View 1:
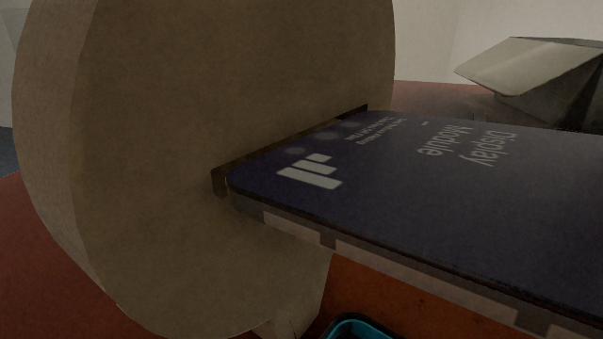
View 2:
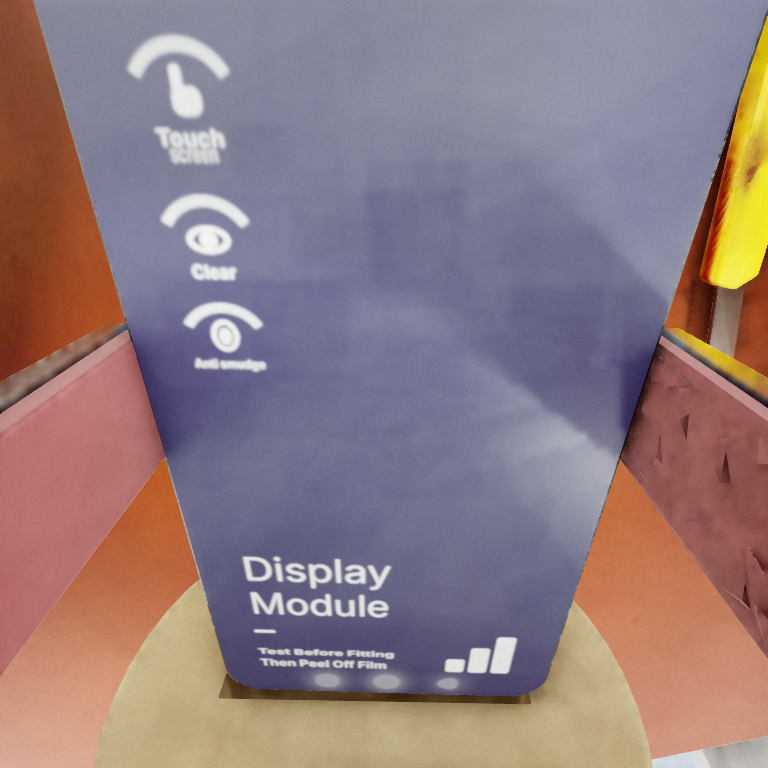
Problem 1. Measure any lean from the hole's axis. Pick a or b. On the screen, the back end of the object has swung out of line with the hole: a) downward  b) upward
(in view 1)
b
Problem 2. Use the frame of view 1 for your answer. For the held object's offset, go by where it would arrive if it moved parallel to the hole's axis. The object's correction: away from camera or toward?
Away from the camera.
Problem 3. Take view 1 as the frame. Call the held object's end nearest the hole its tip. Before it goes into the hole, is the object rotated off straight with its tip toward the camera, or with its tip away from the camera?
It's rotated with its tip away from the camera.
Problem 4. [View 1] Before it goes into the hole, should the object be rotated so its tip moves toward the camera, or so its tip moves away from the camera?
It should be rotated so its tip moves toward the camera.
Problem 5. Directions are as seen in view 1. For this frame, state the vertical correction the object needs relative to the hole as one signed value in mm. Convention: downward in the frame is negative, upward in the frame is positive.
+1 mm
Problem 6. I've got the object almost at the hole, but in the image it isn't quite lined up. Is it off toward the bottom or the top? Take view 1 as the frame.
bottom
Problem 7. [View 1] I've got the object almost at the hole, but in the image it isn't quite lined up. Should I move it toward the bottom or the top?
top
